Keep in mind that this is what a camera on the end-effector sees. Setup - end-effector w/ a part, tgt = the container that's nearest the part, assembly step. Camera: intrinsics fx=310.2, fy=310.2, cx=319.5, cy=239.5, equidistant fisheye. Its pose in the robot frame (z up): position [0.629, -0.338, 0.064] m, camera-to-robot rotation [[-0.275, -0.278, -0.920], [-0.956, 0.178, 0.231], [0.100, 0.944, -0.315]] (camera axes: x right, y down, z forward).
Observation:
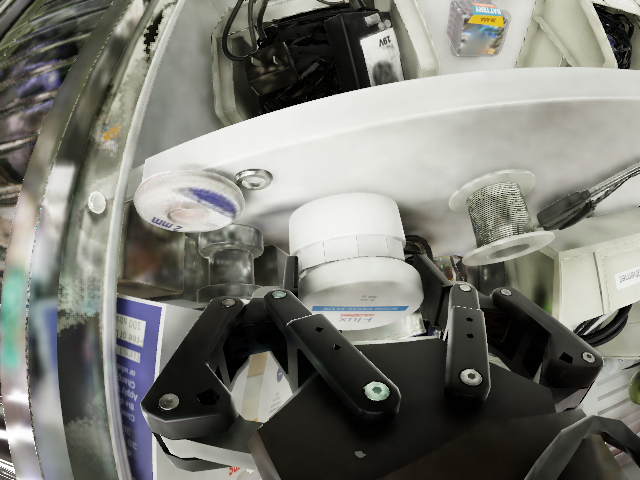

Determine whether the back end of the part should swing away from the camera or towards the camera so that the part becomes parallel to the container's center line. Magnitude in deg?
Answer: 16° away

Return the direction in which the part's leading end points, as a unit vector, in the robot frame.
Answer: [-0.28, 0.02, -0.96]

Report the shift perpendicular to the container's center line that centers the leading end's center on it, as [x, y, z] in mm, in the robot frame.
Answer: [0.8, 2.6, 0.0]

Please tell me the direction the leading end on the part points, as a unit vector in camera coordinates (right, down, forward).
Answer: [-0.04, -0.82, 0.57]

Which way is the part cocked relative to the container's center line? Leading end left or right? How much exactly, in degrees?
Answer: 1° right

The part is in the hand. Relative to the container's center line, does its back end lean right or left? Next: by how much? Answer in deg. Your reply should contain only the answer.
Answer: 1° left

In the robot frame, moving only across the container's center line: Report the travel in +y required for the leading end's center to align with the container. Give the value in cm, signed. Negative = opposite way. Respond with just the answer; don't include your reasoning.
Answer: 0.3

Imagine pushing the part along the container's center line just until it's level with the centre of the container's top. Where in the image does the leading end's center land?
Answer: [356, 271]

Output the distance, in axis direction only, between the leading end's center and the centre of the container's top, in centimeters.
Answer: 0.9

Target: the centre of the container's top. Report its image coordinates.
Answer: [351, 271]

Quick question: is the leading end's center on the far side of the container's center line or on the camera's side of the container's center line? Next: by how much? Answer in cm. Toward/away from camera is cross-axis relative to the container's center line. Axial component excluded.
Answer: Can't tell exactly from this view: somewhere between 0.3 cm to the camera's side and 0.8 cm to the far side. I'd look again from closer, or from another side.

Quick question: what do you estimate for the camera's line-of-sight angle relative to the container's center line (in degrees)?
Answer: 78

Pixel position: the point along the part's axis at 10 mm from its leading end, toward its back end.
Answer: [360, 305]

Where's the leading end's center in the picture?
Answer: [358, 288]

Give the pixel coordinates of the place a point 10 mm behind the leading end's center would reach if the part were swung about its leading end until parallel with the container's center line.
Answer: [361, 307]
